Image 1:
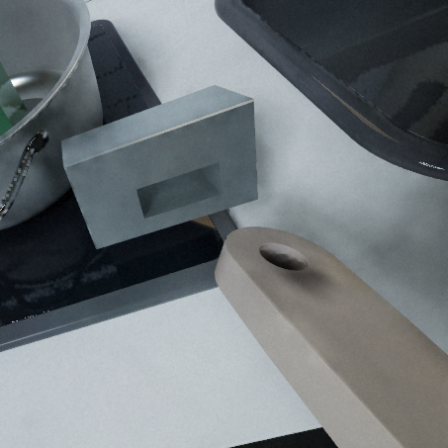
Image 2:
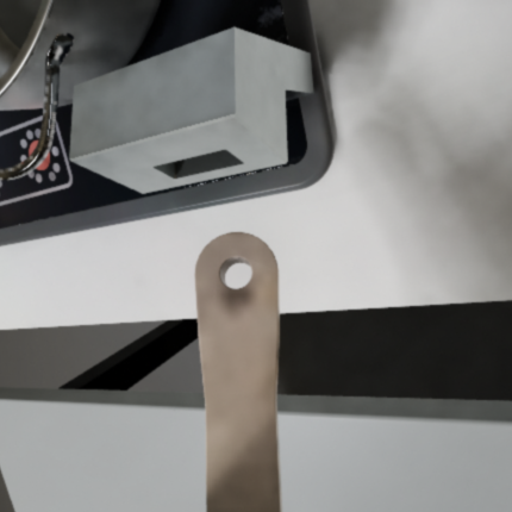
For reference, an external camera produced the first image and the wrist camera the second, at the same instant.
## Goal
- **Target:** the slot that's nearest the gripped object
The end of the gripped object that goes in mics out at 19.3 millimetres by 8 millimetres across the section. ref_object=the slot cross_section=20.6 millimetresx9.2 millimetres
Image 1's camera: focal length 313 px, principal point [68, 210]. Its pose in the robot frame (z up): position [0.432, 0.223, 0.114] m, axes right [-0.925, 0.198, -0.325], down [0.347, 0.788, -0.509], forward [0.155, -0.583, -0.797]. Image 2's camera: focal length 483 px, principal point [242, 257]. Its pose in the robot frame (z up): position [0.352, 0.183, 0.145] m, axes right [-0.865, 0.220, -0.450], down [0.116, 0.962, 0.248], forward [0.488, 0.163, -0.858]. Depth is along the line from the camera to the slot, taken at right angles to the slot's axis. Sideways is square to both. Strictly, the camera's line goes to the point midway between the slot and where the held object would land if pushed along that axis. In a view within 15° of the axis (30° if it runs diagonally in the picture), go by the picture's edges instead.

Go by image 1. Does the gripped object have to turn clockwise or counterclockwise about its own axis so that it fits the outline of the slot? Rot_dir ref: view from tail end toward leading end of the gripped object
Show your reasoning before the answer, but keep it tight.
Across its leading end, its midline runs from [241, 256] to [252, 226]
Matched to the slot, that would run from [247, 255] to [245, 227]
So it's rolled about 21° clockwise
=> Counterclockwise
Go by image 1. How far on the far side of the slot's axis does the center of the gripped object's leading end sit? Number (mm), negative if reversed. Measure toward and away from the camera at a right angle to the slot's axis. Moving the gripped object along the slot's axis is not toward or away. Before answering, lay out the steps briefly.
Image 1: leading end at [246, 241], slot at [179, 191]
Image 2: leading end at [237, 235], slot at [198, 165]
Let g be the gap along the axis, d the offset away from image 1's camera, and s the offset to the right in image 1
s ≈ 4.2 mm
In image 1 it looks 16.6 mm out along the axis: 0.57 g + 0.82 d - 0.04 s = 16.6
In image 2 it looks 16.4 mm out along the axis: 0.92 g + 0.21 d - 0.32 s = 16.4
Solving: g = 17.4 mm, d = 8.4 mm
=> 8.4
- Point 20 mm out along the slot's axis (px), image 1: [215, 237]
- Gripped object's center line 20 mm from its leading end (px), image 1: [316, 318]
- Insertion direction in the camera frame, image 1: [-0.05, -0.51, 0.86]
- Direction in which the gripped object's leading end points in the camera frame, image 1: [-0.06, -0.51, 0.86]
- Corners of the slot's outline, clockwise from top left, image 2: [152, 166], [225, 149], [244, 163], [174, 178]
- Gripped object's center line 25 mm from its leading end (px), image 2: [239, 341]
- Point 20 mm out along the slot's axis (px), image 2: [197, 245]
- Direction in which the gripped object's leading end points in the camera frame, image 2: [-0.03, -0.98, 0.20]
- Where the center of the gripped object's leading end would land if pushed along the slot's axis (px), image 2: [236, 167]
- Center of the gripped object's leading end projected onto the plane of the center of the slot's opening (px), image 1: [211, 202]
